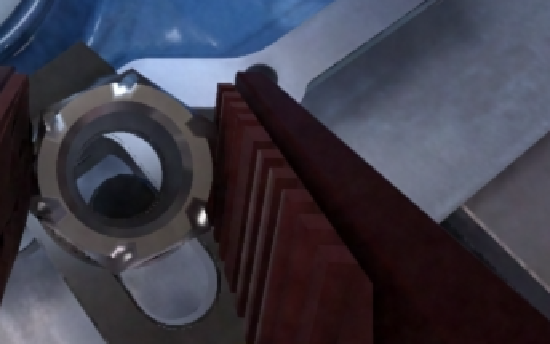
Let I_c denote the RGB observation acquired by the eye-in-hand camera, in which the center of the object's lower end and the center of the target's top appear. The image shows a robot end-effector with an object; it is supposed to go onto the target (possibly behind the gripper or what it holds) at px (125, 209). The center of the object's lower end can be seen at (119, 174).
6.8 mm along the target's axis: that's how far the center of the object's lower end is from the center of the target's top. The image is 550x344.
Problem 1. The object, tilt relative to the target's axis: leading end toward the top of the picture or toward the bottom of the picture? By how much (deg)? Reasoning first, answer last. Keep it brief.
Leading end at (119, 174)
20 mm back along its center line: (123, 170)
If it were straight, that would be at (111, 144)
The difference has a component of 25.8 px toward the bottom of the picture
At about 7.03 px/mm, that's 25.8 / 7.03 = 3.7 mm
Its top leans asin(3.7 / 20) = 11° that way, so its leading end points toward the top of the picture
So: 11° up
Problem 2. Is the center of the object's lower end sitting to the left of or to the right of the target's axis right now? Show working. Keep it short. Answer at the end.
Leading end at (119, 174), target at (125, 209)
Gap along the axis ≈ 6.8 mm
Pushed straight on, it lands at (121, 182)
Its miss has a component of 3.6 px to the left
Scale that way ≈ 5.33 px/mm
Offset = 3.6 / 5.33 = 0.7 mm
So: Left
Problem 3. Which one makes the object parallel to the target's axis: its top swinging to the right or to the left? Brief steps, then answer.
Leading end at (119, 174)
20 mm back along its center line: (123, 170)
If it were straight, that would be at (111, 144)
The difference has a component of 11.2 px to the right
At about 7.24 px/mm, that's 11.2 / 7.24 = 1.5 mm
Its top leans asin(1.5 / 20) = 4° that way, so its leading end points to the left
So: Left
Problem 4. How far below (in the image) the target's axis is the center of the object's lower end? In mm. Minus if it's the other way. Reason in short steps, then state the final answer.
Leading end at (119, 174), target at (125, 209)
Gap along the axis ≈ 6.8 mm
Pushed straight on, it lands at (121, 182)
Its miss has a component of 27.3 px toward the top of the picture
Scale that way ≈ 5.29 px/mm
Offset = 27.3 / 5.29 = 5.2 mm
So: -5.2
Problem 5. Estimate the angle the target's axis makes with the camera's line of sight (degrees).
9
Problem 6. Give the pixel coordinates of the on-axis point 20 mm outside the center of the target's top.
(119, 189)
